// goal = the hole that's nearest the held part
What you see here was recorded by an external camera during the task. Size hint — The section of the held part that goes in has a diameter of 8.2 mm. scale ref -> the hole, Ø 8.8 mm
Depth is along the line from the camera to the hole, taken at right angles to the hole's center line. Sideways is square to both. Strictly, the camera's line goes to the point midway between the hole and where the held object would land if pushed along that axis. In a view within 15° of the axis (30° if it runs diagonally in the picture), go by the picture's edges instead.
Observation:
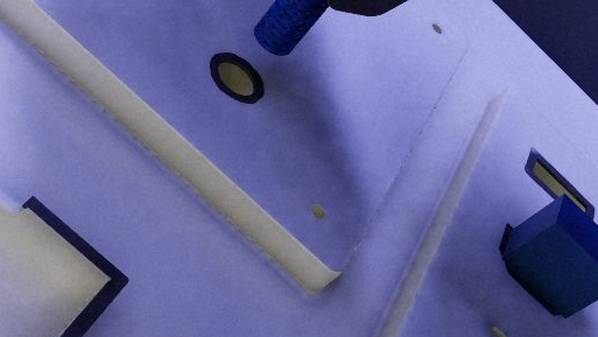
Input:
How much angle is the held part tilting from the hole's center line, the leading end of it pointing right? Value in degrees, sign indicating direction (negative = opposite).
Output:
1

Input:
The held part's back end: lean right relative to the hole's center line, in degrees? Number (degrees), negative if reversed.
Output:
-1

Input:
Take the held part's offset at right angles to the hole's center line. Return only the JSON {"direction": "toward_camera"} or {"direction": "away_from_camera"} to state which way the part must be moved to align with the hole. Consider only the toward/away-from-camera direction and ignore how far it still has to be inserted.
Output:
{"direction": "away_from_camera"}

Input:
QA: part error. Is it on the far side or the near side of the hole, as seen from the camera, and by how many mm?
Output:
Near side, 2 mm

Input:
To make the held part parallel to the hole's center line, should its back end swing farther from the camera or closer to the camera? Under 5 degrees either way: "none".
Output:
none
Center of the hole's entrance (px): (237, 77)
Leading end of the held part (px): (272, 39)
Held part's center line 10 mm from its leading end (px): (301, 4)
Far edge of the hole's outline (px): (245, 67)
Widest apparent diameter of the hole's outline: 45 px
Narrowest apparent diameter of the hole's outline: 26 px
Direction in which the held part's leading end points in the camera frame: [-0.54, 0.48, 0.70]
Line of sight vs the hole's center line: 54 degrees
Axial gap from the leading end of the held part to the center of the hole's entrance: 1.3 cm
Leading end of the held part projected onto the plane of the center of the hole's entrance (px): (235, 82)
